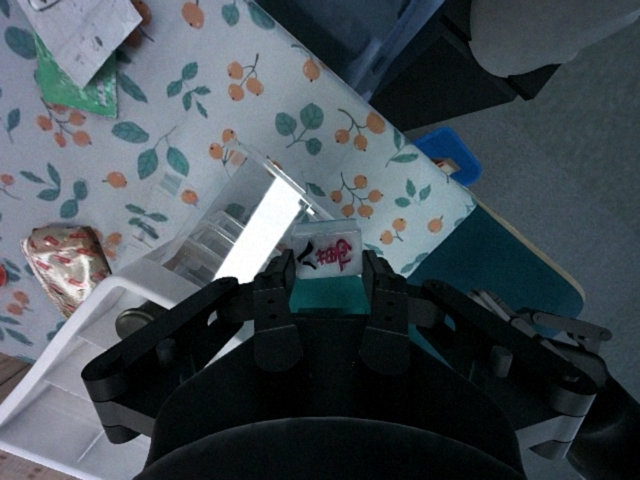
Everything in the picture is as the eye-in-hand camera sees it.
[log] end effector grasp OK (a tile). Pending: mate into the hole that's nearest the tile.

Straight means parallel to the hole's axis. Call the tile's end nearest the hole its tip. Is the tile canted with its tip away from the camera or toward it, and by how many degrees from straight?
Tip away from the camera, 5.1°
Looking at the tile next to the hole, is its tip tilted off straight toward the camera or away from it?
Its tip is tilted off away from the camera.
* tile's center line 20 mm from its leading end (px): (327, 244)
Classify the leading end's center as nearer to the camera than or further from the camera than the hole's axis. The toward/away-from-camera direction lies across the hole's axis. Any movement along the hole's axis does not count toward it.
further
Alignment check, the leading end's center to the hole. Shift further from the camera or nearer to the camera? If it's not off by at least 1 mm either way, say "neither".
nearer
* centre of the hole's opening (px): (334, 319)
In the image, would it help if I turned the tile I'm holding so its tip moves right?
No
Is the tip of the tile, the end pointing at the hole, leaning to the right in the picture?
Yes
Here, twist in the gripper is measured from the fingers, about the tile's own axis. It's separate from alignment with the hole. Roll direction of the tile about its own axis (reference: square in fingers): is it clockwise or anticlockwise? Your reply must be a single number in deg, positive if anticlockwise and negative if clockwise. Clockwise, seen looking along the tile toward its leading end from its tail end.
0.0
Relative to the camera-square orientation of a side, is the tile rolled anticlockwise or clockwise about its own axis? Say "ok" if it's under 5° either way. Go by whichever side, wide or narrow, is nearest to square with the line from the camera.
ok
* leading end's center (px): (330, 269)
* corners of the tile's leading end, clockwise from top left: (301, 264), (358, 259), (362, 275), (298, 280)
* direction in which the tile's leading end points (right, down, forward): [0.11, 0.91, 0.40]
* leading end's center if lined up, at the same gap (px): (336, 285)
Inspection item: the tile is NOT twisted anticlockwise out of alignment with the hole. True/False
True
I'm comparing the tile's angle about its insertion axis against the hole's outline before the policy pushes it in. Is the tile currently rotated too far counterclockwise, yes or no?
No.
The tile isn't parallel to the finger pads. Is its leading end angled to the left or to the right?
right
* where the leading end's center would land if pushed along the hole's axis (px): (328, 301)
